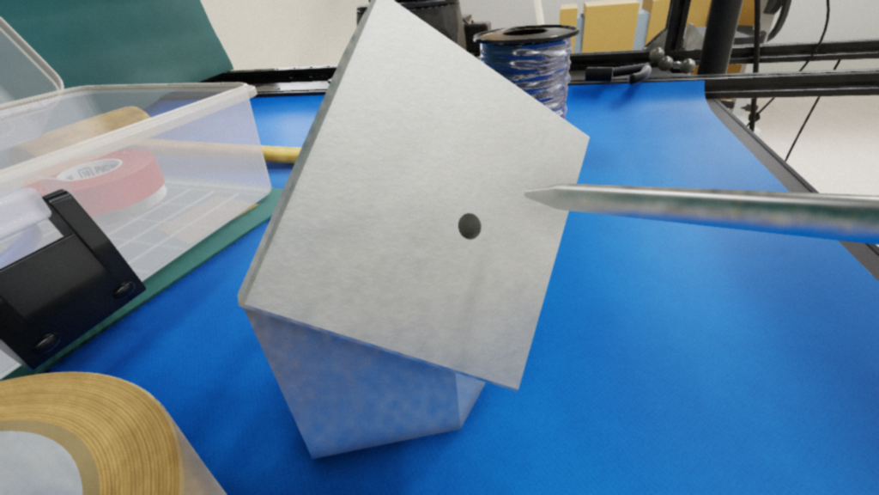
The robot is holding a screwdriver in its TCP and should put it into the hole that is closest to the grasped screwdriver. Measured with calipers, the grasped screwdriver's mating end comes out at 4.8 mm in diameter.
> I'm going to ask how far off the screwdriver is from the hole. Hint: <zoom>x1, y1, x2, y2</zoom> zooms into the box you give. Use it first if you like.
<zoom>400, 80, 670, 350</zoom>
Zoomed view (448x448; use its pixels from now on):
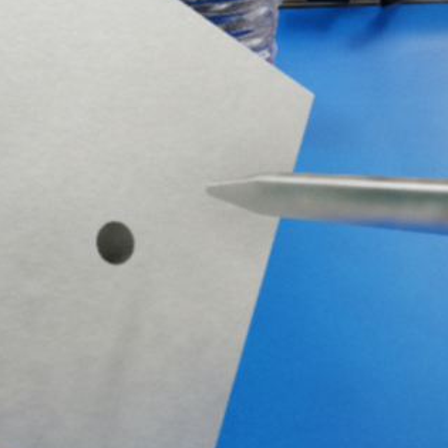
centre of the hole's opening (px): (115, 243)
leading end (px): (210, 189)
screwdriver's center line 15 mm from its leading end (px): (311, 196)
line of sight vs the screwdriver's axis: 42.5°
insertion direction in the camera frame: [-0.45, 0.04, 0.89]
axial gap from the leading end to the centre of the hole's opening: 10.3 mm
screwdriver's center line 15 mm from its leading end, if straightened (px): (304, 166)
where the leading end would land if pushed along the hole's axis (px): (161, 201)
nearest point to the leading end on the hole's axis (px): (161, 235)

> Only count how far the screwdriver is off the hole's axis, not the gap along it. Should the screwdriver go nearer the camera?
Yes

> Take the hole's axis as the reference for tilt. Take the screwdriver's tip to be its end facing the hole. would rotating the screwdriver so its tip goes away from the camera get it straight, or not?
yes

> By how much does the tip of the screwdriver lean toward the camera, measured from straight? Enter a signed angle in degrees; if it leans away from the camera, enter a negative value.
2.0°
